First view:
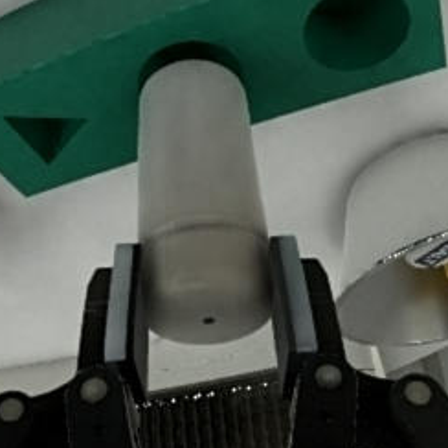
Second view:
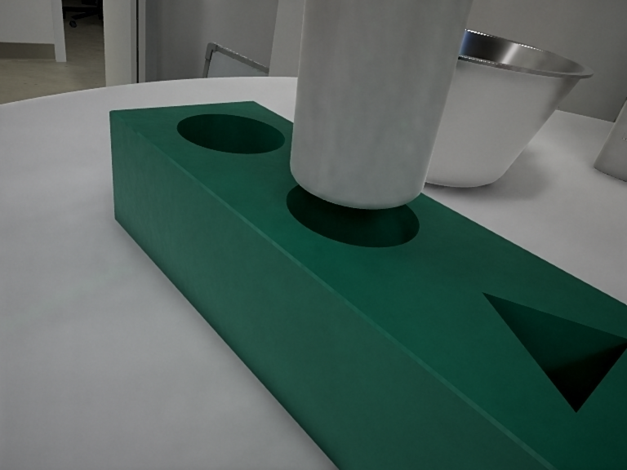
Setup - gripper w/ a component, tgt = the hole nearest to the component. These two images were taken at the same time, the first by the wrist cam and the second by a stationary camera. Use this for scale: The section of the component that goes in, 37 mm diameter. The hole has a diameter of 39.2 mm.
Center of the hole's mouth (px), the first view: (191, 82)
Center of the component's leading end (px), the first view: (192, 98)
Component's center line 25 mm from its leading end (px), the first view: (195, 149)
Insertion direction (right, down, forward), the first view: [-0.07, -0.80, 0.59]
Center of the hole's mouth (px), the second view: (353, 209)
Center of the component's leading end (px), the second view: (355, 179)
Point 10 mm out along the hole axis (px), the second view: (360, 178)
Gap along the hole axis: 9.8 mm
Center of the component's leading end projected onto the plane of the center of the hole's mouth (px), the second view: (348, 210)
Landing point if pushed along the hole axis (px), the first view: (190, 79)

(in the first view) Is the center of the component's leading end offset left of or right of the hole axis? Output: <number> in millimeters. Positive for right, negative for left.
-0.1

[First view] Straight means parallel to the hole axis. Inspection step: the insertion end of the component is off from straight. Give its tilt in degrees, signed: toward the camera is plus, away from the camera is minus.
-4°

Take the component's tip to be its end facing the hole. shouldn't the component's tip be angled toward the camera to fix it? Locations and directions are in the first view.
yes

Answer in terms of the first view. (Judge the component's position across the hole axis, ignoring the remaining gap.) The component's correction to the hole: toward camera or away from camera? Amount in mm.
Away from camera, 1.7 mm.

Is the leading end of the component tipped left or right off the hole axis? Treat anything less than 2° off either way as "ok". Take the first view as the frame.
ok

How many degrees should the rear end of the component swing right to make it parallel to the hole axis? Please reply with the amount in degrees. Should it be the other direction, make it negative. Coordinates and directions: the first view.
0

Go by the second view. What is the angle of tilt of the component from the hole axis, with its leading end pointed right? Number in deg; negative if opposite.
+3

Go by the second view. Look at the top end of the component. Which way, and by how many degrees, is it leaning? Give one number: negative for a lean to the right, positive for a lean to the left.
+3°
